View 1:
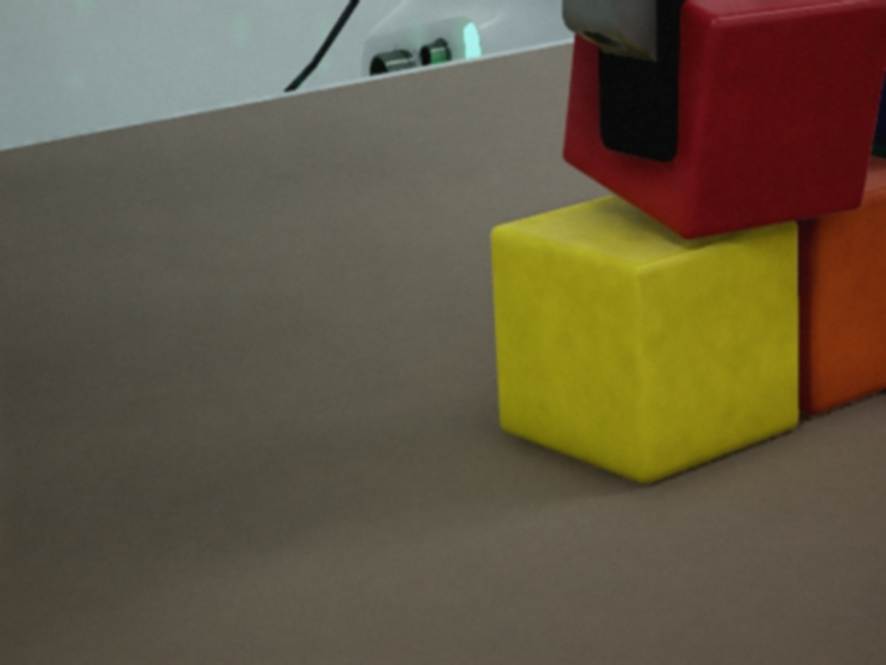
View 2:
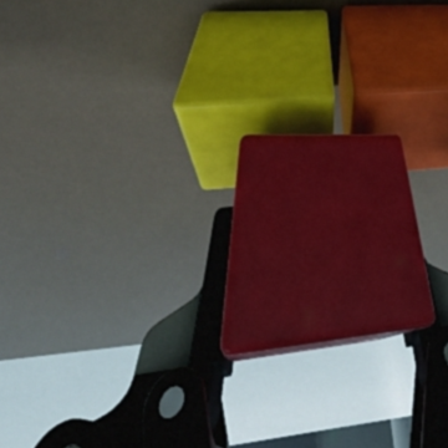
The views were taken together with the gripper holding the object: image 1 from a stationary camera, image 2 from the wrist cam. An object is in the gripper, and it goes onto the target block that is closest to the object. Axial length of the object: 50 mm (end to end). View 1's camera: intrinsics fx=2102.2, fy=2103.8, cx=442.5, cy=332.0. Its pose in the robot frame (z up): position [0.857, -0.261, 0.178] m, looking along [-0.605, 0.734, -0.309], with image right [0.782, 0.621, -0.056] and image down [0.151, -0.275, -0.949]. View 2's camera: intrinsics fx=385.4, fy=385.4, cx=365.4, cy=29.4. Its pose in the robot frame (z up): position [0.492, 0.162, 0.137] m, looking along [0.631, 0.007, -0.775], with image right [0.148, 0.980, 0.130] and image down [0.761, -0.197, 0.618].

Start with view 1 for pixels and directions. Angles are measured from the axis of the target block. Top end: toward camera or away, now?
toward
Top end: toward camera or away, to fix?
away
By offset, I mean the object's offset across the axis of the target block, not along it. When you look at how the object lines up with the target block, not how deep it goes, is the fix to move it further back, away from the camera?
No
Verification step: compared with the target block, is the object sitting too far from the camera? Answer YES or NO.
YES
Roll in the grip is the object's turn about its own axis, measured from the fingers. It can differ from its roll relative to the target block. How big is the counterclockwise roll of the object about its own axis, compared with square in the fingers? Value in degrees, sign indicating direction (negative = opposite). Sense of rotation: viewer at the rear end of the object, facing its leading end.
-10.1
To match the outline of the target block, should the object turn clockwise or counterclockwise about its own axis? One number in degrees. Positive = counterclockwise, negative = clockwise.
8.5
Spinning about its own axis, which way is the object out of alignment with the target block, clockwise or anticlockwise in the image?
It's out clockwise.
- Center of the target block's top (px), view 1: x=642, y=222
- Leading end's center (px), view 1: x=709, y=186
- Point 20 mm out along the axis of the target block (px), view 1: x=640, y=134
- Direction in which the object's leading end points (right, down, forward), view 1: [-0.07, 0.89, 0.44]
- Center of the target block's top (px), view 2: x=262, y=149
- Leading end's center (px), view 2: x=313, y=164
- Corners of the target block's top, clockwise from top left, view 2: x=170, y=105, x=334, y=97, x=331, y=181, x=201, y=192
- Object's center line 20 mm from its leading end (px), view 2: x=315, y=226
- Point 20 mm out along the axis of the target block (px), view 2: x=257, y=204
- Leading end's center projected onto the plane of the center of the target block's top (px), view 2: x=313, y=151
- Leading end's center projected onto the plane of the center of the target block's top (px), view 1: x=709, y=208
